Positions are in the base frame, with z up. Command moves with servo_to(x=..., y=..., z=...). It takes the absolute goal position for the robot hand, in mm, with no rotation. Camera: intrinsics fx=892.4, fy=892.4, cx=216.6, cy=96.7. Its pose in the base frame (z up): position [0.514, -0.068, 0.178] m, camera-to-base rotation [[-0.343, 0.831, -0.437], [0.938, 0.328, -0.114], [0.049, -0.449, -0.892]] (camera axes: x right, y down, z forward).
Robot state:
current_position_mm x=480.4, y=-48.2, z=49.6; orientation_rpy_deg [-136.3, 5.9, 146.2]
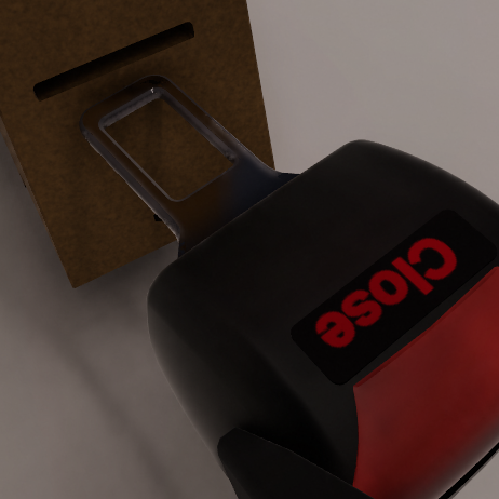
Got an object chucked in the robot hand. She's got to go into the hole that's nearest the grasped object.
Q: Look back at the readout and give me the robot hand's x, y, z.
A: x=480.4, y=-48.2, z=49.6
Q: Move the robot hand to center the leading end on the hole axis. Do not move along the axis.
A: servo_to(x=476.8, y=-48.8, z=55.3)
